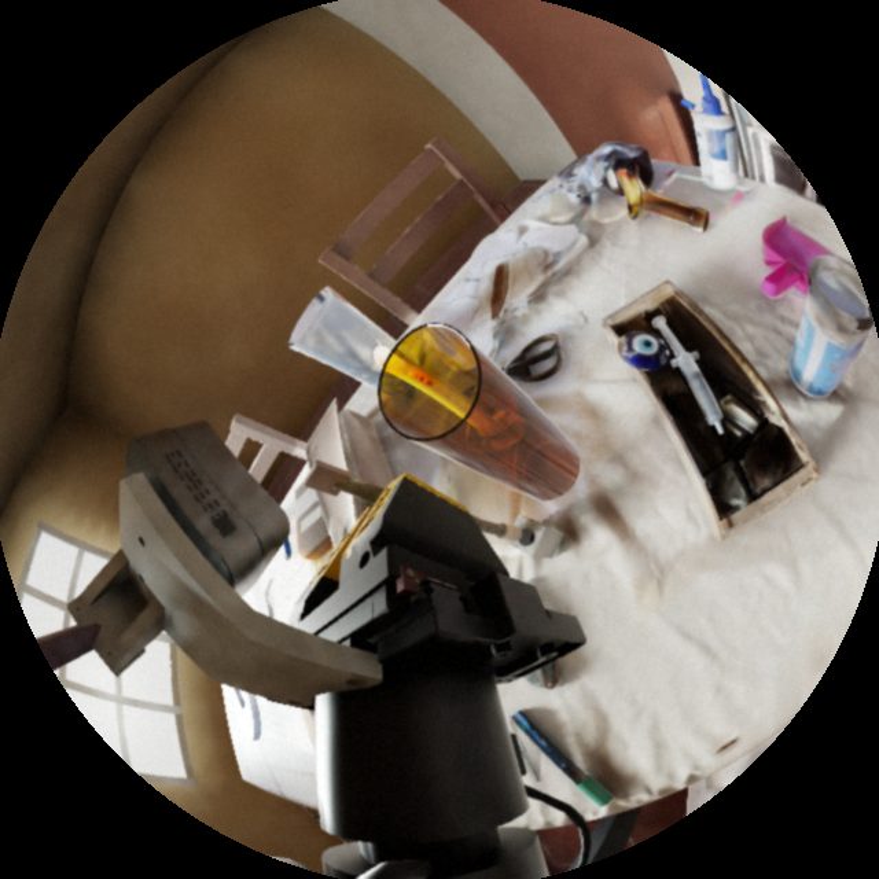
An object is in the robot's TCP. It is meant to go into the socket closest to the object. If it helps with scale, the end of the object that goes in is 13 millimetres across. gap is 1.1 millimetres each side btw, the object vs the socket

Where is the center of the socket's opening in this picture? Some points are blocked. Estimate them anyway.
(526, 537)
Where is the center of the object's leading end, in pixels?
(517, 534)
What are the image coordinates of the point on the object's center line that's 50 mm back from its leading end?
(482, 525)
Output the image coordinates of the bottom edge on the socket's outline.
(524, 546)
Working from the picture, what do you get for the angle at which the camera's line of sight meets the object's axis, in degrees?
30°
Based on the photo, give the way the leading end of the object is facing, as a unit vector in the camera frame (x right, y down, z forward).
[0.68, 0.36, 0.64]
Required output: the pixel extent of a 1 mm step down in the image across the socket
1.2
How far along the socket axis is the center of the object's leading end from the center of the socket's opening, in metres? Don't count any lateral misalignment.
Unclear from this far: probably 0.0000 to 0.0060 m. A closer look would settle it.
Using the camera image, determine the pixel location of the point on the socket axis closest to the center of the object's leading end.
(526, 536)
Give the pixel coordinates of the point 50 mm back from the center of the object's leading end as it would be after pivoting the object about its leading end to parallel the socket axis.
(484, 526)
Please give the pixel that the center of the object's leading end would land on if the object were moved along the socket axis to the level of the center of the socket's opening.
(517, 534)
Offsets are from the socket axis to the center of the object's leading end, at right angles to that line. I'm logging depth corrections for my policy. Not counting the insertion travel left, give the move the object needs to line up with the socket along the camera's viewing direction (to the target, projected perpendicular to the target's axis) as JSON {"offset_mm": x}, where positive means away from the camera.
{"offset_mm": -8.5}
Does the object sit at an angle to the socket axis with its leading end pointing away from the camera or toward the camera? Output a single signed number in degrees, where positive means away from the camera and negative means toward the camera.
-2
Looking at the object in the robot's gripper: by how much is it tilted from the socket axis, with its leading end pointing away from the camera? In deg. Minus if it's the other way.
-2
